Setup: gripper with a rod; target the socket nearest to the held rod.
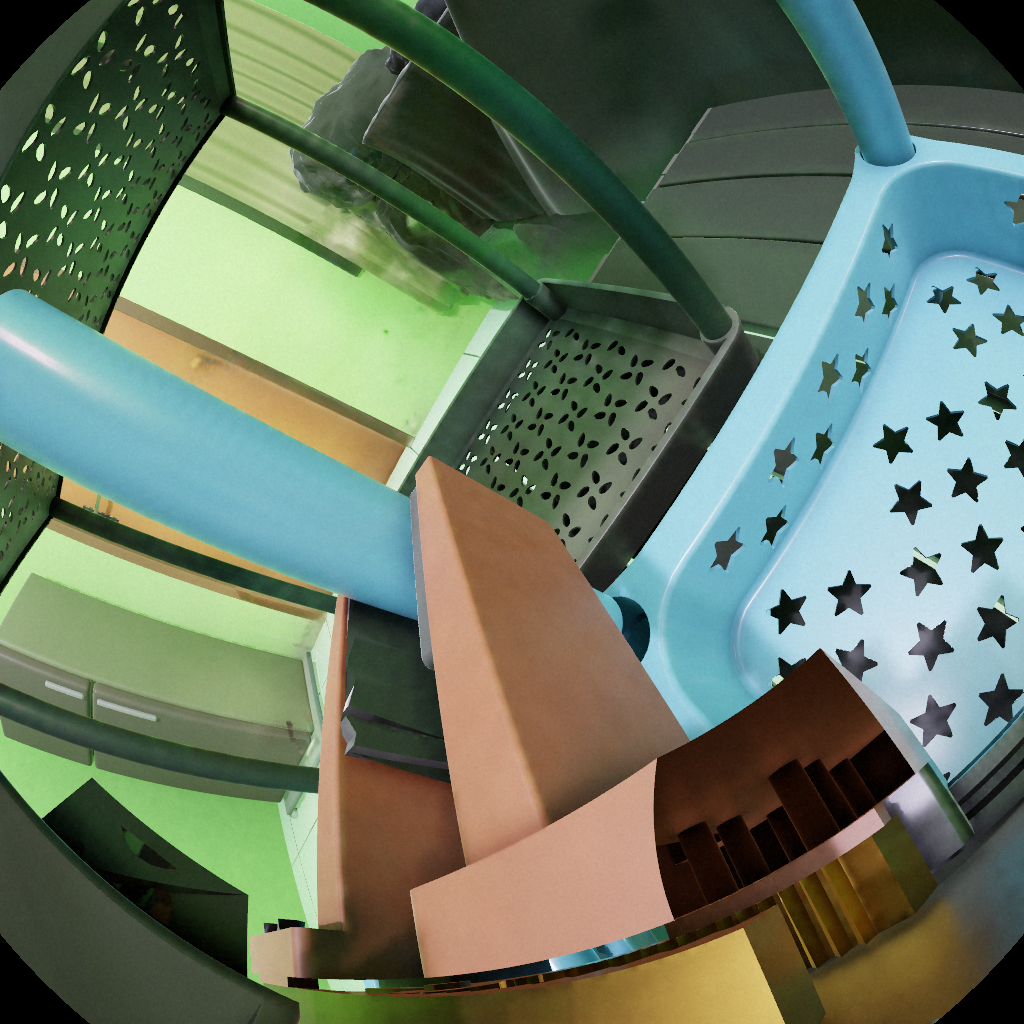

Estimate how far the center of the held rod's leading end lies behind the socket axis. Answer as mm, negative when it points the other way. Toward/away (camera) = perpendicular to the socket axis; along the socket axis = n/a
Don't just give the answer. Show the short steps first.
Leading end at [595, 630], socket at [613, 637]
Gap along the axis ≈ 1.8 mm
Pushed straight in, it lands at [599, 631]
Its miss has a component of 14.9 px away from the viewer
Scale that way ≈ 3.37 px/mm
Offset = 14.9 / 3.37 = 4.4 mm
=> 4.4

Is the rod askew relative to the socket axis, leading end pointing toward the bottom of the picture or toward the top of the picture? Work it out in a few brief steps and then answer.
Leading end at [595, 630]
50 mm back along its center line: [408, 559]
If it were straight, that would be at [410, 578]
The difference has a component of 18.2 px toward the top of the picture
At about 5.88 px/mm, that's 18.2 / 5.88 = 3.1 mm
Its back end leans asin(3.1 / 50) = 4° that way, so its leading end points toward the bottom of the picture
=> Down

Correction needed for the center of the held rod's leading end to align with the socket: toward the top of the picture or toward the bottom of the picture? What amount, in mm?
0.6 mm down

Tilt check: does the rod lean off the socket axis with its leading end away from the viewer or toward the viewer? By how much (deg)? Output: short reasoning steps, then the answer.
If it were straight, the rod would be seen about 38° from end-on
It's seen about 42° from end-on
Its back end leans 42 - 38 = 4° away from the viewer, so its leading end points toward the viewer
=> 4° toward

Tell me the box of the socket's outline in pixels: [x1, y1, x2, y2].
[581, 597, 648, 678]

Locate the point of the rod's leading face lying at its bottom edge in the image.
[584, 665]

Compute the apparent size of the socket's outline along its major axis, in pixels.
83

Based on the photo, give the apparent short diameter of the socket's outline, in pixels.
67

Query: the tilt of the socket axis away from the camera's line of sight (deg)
36

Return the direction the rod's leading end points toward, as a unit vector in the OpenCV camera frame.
[0.75, 0.39, 0.54]

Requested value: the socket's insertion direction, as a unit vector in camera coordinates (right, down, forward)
[0.73, 0.34, 0.60]

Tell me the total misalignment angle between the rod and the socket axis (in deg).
5
